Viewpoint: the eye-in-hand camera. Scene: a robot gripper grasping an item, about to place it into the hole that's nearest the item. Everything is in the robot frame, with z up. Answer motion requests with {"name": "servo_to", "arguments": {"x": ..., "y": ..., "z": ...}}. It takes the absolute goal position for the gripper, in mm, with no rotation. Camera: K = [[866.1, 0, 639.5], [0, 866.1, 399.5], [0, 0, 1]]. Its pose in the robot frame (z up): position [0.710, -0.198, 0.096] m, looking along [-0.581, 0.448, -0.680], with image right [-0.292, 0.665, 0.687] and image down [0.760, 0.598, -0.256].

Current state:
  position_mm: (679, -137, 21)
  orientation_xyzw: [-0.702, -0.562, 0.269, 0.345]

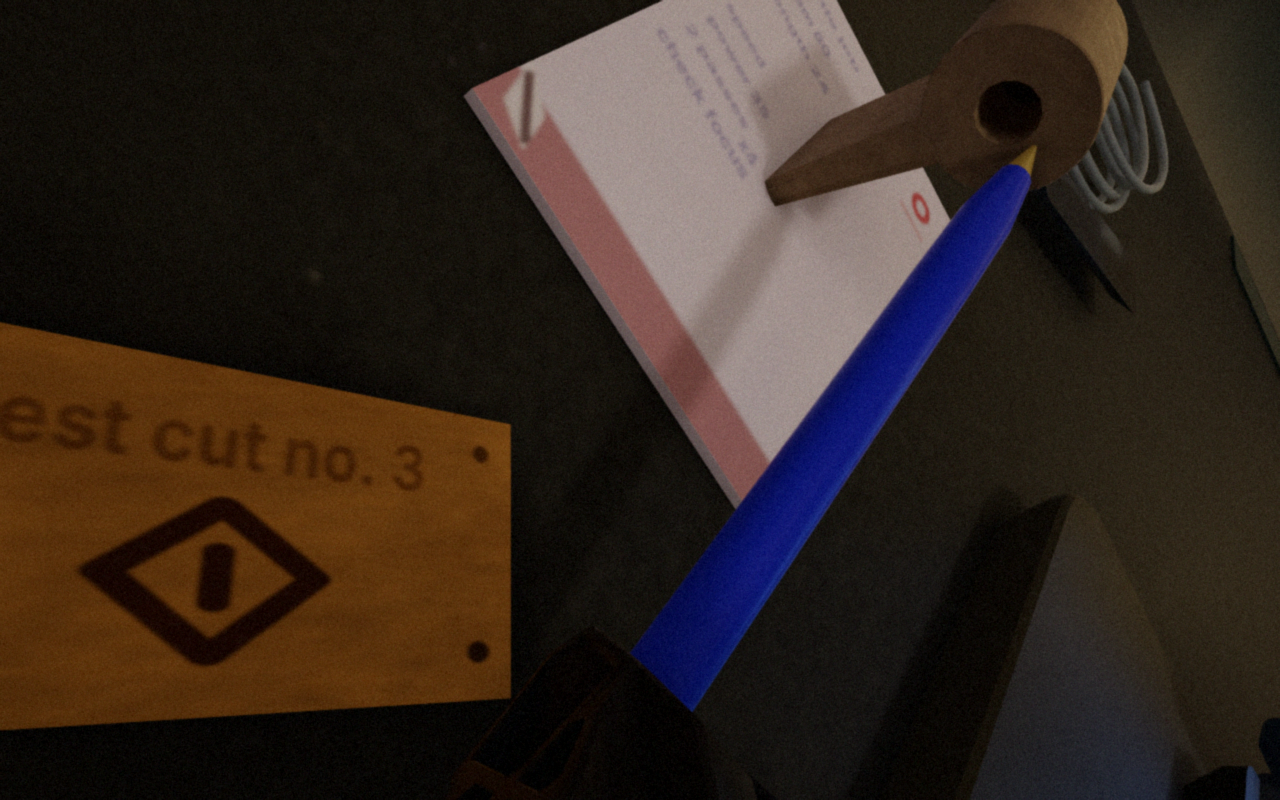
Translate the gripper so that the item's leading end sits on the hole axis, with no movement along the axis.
{"name": "servo_to", "arguments": {"x": 677, "y": -144, "z": 19}}

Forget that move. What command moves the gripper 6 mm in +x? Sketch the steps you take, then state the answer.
Now at (679, -137, 21)
Move by (6, 0, 0)
x: 679 + 6 = 685
y: -137 + 0 = -137
z: 21 + 0 = 21
So: {"name": "servo_to", "arguments": {"x": 685, "y": -137, "z": 21}}
